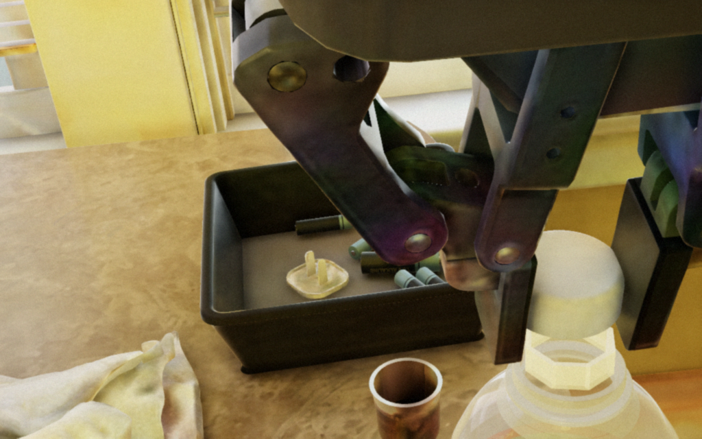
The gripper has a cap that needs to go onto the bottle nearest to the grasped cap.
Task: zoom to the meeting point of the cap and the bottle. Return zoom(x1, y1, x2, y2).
zoom(460, 230, 650, 420)
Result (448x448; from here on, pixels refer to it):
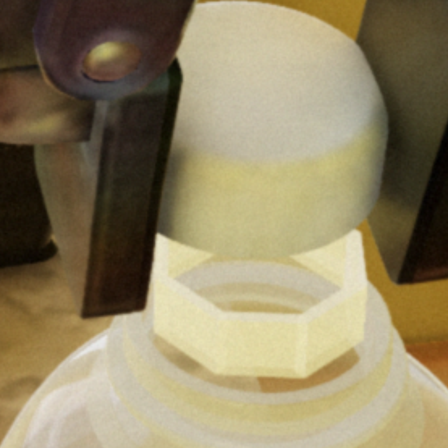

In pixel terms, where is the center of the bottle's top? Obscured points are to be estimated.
(258, 255)

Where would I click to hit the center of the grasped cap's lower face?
(238, 161)

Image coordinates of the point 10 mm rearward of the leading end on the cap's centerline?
(248, 86)

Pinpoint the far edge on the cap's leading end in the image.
(243, 72)

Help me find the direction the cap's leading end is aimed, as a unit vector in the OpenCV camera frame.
[0.04, 0.79, 0.61]

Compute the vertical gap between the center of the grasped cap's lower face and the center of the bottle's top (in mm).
13.0

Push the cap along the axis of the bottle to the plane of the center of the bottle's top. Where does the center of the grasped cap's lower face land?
(234, 262)

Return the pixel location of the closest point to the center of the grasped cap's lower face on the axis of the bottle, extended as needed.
(262, 154)

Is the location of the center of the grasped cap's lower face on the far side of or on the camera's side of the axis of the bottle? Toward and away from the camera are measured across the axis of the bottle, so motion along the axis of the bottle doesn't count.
camera's side

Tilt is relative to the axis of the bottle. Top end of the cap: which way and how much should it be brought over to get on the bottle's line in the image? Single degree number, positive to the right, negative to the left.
-4°

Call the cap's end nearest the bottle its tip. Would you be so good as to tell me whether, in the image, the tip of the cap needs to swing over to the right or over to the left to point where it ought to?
It needs to swing 4° over to the right.

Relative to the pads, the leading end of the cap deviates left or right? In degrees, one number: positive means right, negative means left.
-1

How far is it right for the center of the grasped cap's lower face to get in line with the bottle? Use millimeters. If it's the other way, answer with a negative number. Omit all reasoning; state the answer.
+2.3

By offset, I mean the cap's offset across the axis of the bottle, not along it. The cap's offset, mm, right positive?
-2.3 mm

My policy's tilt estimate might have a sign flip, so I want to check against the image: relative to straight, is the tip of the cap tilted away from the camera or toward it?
The tip is tilted away from the camera.

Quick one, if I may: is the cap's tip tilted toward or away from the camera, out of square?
Away

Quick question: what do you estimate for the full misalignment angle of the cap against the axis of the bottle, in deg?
7
